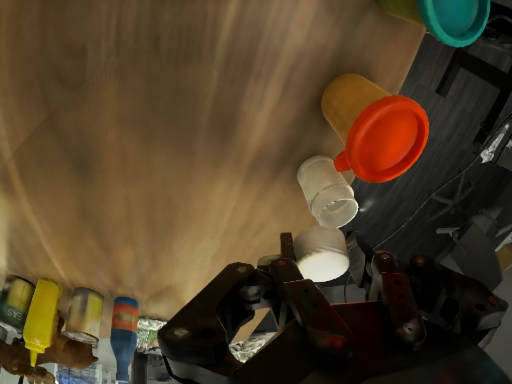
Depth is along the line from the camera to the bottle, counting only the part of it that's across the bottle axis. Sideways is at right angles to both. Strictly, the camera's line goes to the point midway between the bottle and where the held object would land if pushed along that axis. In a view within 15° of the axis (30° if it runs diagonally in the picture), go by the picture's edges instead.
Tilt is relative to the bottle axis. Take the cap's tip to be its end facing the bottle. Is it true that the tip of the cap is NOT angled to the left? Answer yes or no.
yes
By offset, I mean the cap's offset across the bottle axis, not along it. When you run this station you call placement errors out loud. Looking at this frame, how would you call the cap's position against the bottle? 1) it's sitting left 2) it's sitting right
1
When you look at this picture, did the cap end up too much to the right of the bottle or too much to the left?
left
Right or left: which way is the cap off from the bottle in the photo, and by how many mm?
Left, 19.0 mm
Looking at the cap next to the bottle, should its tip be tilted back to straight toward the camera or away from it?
Its tip should be tilted back toward the camera.
